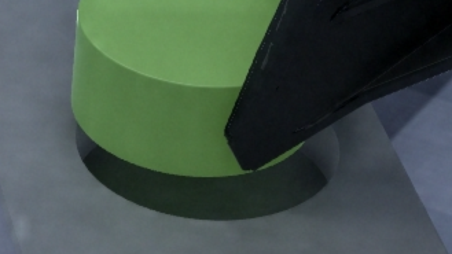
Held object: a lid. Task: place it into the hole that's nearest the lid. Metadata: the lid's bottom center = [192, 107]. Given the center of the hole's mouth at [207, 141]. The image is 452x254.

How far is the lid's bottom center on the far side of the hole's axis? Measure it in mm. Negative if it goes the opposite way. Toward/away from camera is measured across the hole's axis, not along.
6.4

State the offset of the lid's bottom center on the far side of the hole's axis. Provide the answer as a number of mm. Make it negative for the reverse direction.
6.4

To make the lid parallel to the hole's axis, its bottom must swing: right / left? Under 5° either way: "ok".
ok

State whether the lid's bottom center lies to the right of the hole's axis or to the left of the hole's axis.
left

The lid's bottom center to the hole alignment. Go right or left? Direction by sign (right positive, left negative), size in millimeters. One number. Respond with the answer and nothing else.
3.7
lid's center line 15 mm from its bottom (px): [198, 45]
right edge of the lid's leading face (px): [313, 119]
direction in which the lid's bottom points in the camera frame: [-0.09, 0.83, 0.55]

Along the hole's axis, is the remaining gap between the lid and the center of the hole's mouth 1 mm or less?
no
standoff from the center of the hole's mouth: 3.7 mm
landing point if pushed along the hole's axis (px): [191, 122]
